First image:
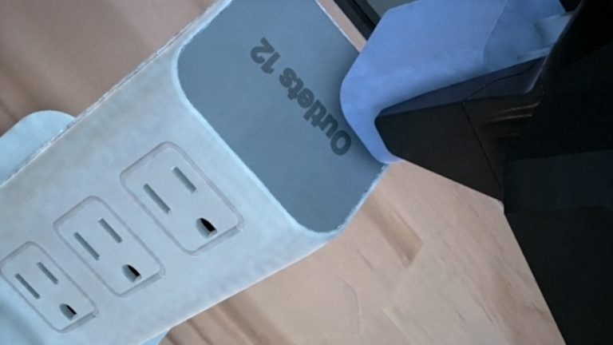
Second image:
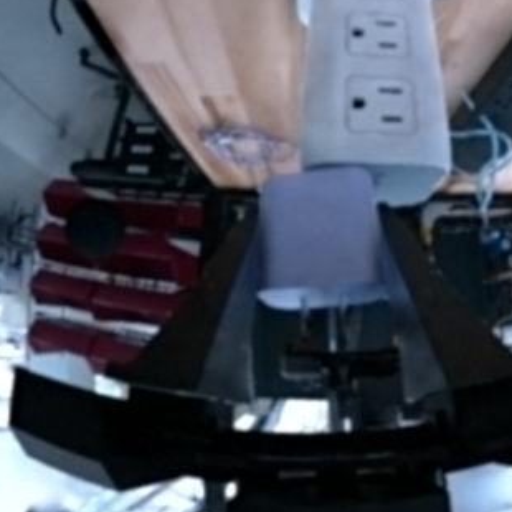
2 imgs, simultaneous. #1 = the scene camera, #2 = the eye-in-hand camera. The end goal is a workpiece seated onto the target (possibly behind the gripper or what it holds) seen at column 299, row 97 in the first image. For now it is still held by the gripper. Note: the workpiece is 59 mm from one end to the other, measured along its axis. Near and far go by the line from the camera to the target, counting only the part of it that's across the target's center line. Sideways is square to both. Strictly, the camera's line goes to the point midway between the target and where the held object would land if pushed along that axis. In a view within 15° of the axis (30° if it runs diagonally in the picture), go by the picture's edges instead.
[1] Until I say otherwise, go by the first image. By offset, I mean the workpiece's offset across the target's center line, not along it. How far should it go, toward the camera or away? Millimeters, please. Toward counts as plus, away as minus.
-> +25.3 mm
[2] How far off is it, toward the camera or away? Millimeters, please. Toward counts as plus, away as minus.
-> -25.3 mm
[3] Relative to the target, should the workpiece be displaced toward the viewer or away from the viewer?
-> Toward the viewer
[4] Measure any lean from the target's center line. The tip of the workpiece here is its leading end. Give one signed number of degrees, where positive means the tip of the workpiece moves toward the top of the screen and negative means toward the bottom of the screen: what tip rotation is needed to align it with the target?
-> -15
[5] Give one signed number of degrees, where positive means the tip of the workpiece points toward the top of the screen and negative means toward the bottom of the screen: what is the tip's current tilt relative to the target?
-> 15
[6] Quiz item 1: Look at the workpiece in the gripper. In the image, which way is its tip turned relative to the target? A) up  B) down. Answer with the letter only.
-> A
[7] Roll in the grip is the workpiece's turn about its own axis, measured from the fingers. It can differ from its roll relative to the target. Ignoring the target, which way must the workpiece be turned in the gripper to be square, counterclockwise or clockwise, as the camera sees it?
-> It must be turned clockwise in the gripper.
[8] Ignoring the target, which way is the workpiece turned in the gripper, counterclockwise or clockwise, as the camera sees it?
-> It's turned counterclockwise in the gripper.
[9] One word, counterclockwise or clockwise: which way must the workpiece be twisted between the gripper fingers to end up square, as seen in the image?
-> clockwise
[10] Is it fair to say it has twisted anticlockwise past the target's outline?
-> Yes
